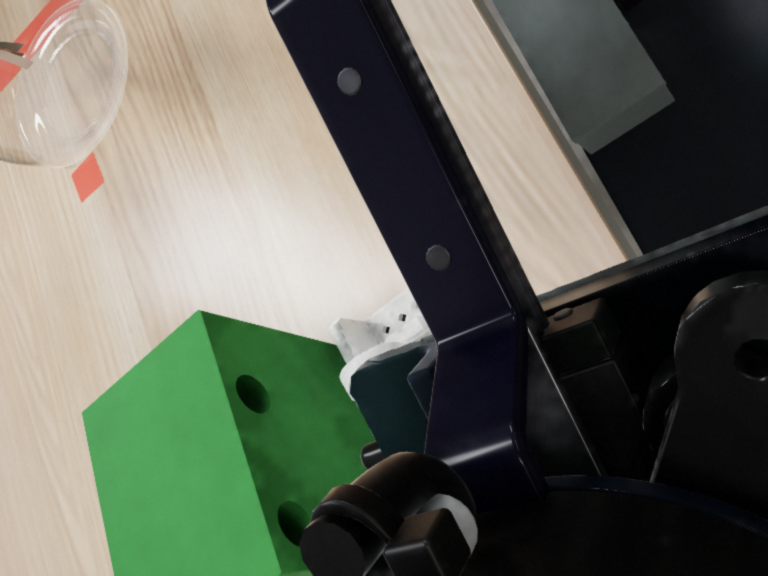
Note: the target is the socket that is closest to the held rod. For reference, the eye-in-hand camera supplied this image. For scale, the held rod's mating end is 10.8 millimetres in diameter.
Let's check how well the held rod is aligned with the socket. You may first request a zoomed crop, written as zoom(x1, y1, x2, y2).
zoom(240, 426, 390, 576)
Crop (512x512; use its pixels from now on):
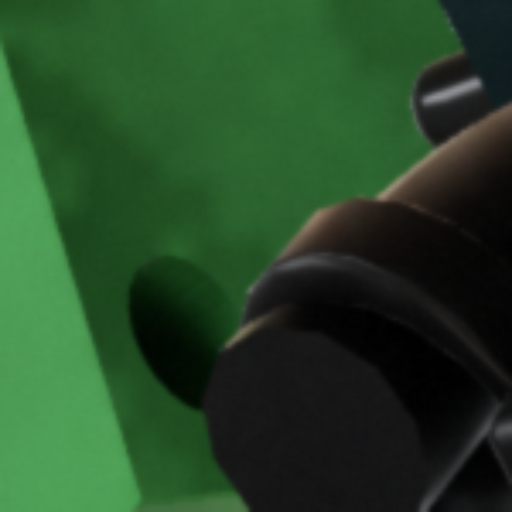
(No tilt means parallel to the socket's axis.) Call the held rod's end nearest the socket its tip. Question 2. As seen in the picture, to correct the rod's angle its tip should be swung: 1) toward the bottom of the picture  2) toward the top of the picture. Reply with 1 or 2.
1
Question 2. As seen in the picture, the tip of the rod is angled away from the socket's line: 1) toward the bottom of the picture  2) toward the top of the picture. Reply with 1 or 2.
2
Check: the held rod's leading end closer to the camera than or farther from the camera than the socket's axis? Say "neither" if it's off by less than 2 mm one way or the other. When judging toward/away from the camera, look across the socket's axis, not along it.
Farther
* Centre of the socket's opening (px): [191, 333]
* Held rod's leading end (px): [425, 115]
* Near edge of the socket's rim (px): [146, 364]
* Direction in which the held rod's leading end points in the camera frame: [-0.83, 0.37, 0.43]
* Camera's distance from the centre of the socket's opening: 22.0 cm
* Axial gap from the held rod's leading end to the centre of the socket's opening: 27 mm
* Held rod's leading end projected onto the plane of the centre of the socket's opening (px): [184, 278]
